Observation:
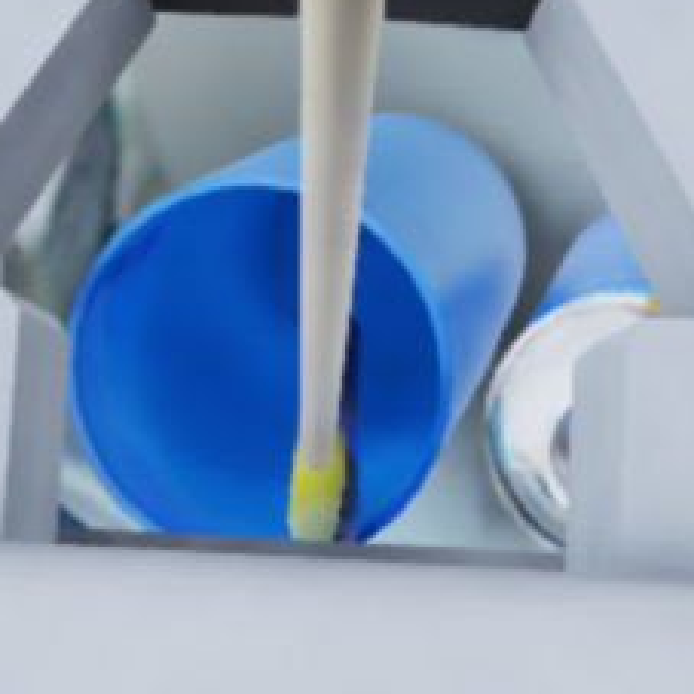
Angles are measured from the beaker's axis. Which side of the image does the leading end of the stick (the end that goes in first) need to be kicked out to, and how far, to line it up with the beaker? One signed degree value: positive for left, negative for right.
-11°

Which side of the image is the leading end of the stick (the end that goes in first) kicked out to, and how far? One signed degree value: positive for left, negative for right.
11°

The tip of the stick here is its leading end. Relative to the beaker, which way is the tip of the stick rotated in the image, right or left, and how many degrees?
Left, 11 degrees

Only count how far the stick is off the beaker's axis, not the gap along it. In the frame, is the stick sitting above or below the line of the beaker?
Below

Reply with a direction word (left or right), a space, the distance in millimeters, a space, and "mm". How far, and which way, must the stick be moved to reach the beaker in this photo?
left 16.2 mm

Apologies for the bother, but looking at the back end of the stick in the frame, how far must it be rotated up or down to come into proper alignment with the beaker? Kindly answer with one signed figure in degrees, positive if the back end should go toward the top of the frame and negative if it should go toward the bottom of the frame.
-23°

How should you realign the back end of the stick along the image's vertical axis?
Tilt it down

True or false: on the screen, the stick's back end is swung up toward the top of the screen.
True
